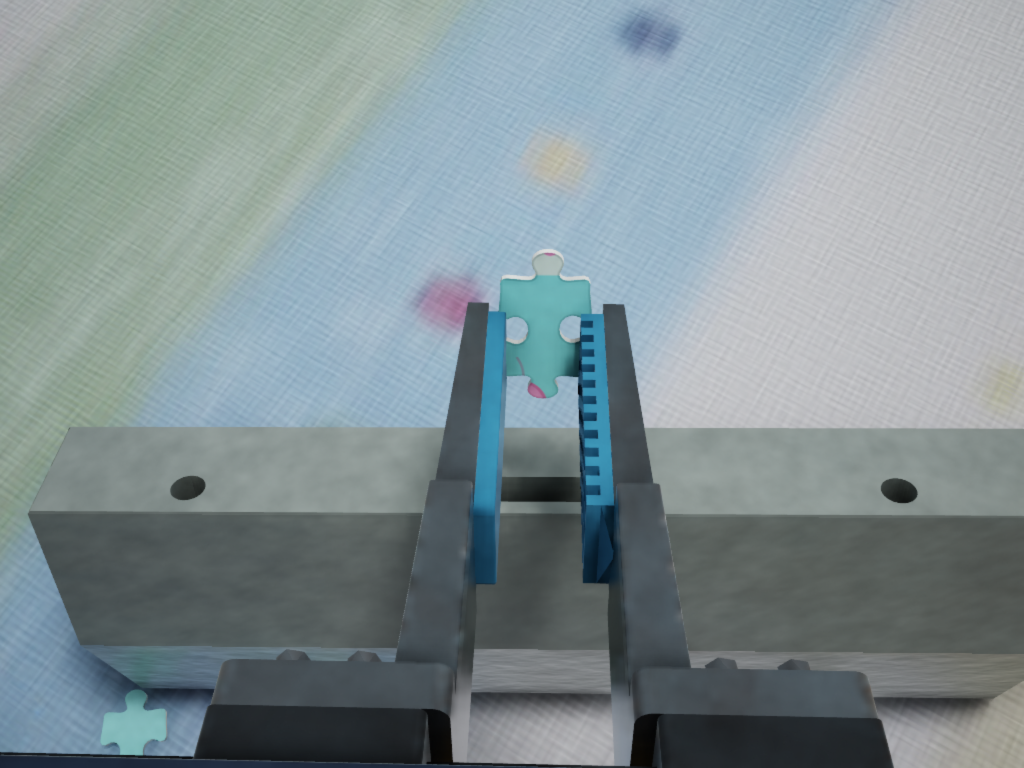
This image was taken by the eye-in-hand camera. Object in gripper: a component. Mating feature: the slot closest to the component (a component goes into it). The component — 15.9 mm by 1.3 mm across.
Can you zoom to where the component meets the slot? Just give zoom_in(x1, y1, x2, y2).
zoom_in(370, 180, 780, 590)
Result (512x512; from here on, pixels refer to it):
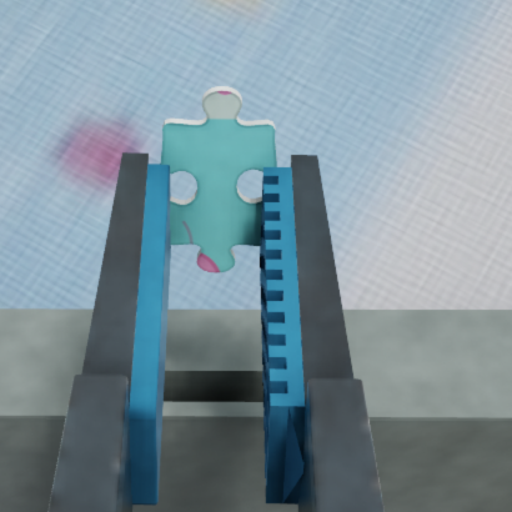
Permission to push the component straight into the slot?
Not yet. Swing the component's back end 4.8° towards the camera, pivoting on its leading end. Shift the component 5.0 mm away from the camera. Then slide it straight in.
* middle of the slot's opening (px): (211, 386)
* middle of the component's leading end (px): (215, 270)
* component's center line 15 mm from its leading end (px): (217, 181)
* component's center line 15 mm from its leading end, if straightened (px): (214, 186)
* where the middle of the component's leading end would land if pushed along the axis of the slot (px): (217, 408)
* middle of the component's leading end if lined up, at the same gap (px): (209, 248)
